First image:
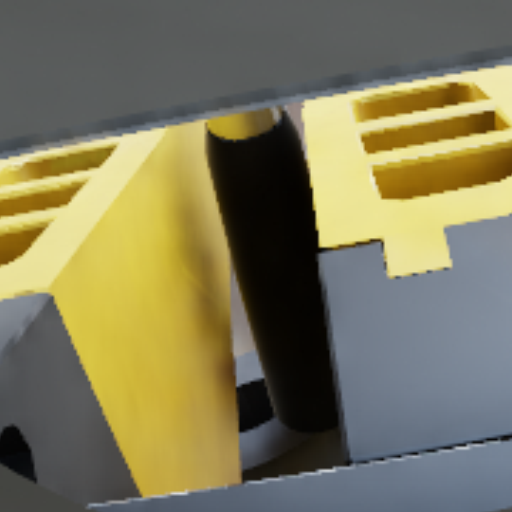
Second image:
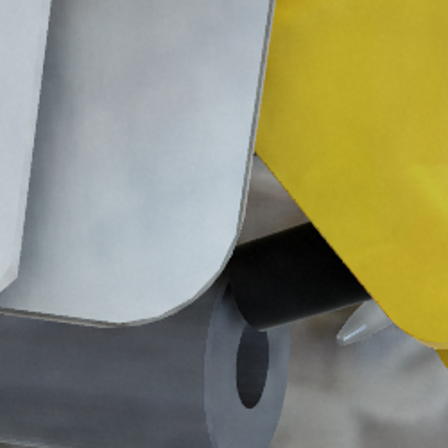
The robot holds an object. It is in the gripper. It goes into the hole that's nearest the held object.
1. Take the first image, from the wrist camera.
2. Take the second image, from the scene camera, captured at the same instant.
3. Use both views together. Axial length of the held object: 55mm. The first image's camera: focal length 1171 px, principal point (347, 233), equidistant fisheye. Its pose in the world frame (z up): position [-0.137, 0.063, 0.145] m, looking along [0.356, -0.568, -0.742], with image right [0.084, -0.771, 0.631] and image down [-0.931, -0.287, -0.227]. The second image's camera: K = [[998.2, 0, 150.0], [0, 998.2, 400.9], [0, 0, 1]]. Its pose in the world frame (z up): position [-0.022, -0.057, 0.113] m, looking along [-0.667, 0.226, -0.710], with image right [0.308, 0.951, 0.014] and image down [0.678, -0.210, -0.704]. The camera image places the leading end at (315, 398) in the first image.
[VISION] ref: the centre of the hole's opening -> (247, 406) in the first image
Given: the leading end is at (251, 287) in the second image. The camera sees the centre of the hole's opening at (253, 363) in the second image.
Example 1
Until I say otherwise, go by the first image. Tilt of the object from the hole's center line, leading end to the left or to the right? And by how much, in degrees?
5.8 degrees left
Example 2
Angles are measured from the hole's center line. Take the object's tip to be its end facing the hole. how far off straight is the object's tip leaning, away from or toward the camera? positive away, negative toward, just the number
+17.5°
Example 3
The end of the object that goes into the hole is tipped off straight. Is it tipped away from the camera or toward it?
away
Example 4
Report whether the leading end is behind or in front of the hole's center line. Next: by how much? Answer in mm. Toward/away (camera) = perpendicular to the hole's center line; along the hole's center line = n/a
9 mm in front
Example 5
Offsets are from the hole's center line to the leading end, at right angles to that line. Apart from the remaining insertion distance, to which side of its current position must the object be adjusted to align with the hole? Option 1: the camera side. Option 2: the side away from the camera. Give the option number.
2
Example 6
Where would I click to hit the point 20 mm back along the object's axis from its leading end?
(282, 270)
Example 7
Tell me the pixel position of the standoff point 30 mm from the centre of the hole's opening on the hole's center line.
(149, 194)
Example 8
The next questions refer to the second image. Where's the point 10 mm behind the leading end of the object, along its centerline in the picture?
(328, 264)
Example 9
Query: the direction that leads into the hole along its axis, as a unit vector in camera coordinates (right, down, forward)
[-0.89, -0.09, 0.45]
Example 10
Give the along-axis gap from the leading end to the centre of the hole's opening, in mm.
2
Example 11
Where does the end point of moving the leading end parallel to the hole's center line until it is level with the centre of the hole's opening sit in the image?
(234, 287)
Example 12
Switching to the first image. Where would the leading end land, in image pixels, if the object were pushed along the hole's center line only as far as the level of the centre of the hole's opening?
(322, 413)
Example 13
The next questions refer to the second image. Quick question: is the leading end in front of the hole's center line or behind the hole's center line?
in front
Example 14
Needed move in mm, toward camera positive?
-8 mm
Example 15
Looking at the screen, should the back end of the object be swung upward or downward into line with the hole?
downward
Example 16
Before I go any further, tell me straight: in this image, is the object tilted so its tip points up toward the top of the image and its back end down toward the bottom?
No
